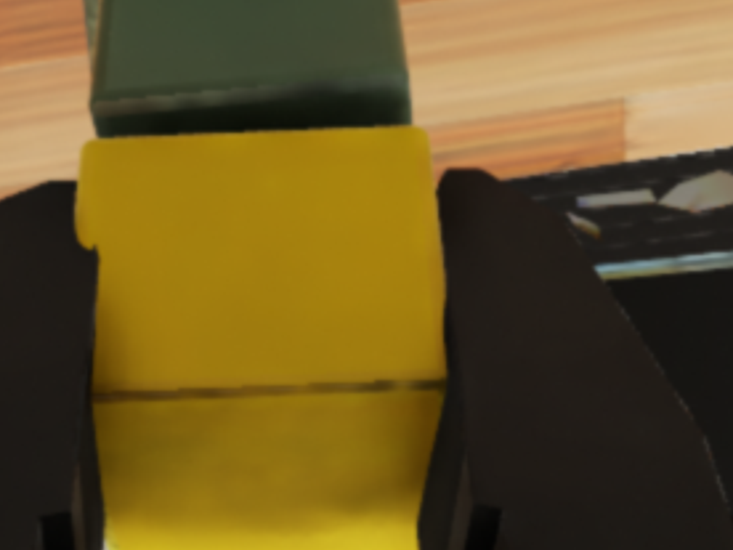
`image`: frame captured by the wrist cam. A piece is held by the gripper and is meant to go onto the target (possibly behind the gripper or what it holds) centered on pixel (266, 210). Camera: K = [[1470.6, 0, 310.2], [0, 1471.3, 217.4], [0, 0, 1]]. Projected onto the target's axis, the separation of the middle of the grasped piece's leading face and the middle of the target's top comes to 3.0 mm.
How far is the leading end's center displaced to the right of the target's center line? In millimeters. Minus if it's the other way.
0
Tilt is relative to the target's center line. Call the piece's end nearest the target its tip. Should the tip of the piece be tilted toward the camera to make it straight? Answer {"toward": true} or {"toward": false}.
{"toward": false}
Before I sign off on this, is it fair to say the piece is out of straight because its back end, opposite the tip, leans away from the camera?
Yes
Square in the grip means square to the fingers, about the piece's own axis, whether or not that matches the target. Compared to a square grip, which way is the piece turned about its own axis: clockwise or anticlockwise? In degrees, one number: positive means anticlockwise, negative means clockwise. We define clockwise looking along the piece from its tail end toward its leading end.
+4.6
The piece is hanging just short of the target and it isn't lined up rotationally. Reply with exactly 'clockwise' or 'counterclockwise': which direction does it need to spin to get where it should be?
counterclockwise
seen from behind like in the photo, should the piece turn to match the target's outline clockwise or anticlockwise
anticlockwise
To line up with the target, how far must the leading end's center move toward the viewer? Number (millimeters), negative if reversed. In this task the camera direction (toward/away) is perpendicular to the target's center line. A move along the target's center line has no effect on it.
0
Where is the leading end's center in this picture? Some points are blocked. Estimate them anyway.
[263, 233]
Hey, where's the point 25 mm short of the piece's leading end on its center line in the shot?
[266, 472]
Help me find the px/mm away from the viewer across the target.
7.6
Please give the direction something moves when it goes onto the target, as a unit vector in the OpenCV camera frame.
[-0.03, -0.70, 0.71]
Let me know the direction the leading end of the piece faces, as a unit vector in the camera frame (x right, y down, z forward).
[-0.03, -0.78, 0.63]
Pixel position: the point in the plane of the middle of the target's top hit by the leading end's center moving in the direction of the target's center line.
[263, 210]
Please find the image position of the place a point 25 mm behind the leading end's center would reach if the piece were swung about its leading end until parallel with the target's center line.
[267, 454]
